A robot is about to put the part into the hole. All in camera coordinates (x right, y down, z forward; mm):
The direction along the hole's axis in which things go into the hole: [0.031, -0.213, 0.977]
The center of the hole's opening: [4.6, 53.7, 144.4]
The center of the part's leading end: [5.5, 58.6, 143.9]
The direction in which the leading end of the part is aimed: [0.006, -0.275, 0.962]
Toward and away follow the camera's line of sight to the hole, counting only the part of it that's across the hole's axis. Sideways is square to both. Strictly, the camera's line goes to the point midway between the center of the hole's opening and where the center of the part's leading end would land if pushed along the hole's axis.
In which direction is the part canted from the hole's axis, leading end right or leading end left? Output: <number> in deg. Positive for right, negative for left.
-1
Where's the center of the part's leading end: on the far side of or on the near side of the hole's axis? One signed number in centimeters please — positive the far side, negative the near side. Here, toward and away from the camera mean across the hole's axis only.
0.48
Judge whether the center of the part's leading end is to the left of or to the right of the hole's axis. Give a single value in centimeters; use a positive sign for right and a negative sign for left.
0.09
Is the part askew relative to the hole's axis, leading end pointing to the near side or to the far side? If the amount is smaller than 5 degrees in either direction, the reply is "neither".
neither
